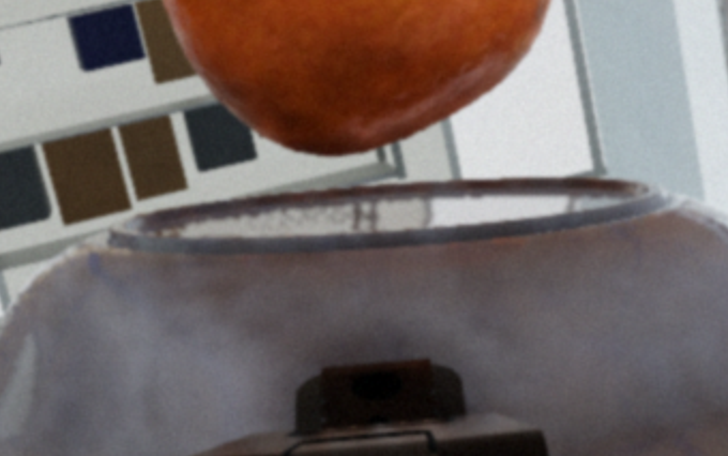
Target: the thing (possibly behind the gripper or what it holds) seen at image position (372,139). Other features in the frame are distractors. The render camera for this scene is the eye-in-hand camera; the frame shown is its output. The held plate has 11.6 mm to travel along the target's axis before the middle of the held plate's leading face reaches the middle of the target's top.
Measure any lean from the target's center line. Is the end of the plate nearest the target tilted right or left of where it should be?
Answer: right
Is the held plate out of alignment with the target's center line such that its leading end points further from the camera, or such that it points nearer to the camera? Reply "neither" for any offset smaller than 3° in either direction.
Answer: Further
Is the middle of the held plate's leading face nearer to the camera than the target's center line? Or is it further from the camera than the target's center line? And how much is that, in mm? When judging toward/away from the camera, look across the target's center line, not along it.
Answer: Can't tell exactly from this view: probably between 9.0 mm nearer and 4.0 mm further. I'd look again from closer, or from another side.
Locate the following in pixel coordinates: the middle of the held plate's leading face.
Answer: [387, 203]
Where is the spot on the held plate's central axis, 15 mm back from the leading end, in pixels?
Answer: [392, 282]
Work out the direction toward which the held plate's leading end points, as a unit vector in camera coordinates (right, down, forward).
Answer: [-0.07, -0.98, -0.17]
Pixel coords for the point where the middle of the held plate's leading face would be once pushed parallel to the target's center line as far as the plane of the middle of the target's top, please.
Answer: [374, 142]
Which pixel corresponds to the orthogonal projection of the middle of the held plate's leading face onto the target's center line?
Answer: [385, 198]
